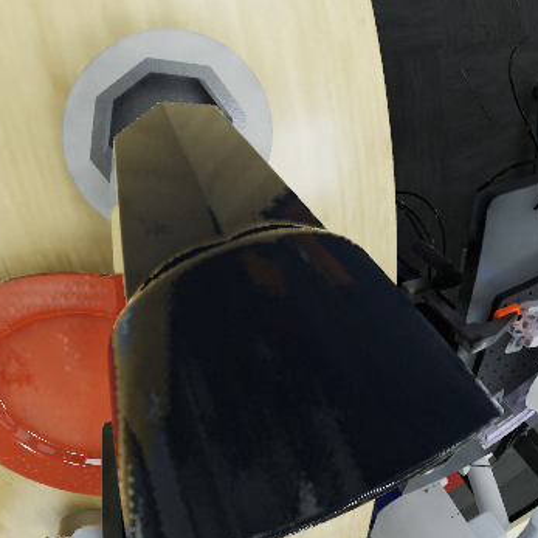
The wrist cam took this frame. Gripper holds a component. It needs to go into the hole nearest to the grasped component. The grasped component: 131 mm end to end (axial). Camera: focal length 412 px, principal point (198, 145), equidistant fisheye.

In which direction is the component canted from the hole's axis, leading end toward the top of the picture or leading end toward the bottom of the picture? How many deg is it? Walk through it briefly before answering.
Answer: Leading end at (176, 161)
50 mm back along its center line: (213, 251)
If it were straight, that would be at (189, 205)
The difference has a component of 52.2 px toward the bottom of the picture
At about 3.19 px/mm, that's 52.2 / 3.19 = 16.4 mm
Its rear end leans asin(16.4 / 50) = 19° that way, so its leading end points toward the top of the picture
Final answer: Up, 19 deg

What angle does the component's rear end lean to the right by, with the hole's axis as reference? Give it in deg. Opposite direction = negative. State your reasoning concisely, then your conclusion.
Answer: Leading end at (176, 161)
50 mm back along its center line: (213, 251)
If it were straight, that would be at (189, 205)
The difference has a component of 25.8 px to the right
At about 3.47 px/mm, that's 25.8 / 3.47 = 7.4 mm
Its rear end leans asin(7.4 / 50) = 9° that way, so its leading end points to the left
Final answer: 9

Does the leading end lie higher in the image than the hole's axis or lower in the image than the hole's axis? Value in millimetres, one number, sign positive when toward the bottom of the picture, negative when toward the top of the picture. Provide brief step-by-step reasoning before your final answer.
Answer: Leading end at (176, 161), hole at (168, 137)
Gap along the axis ≈ 37.6 mm
Pushed straight in, it lands at (170, 142)
Its miss has a component of 5.2 px toward the bottom of the picture
Scale that way ≈ 2.05 px/mm
Offset = 5.2 / 2.05 = 2.5 mm
Final answer: 2.5
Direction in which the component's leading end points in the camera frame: [-0.26, -0.51, 0.82]
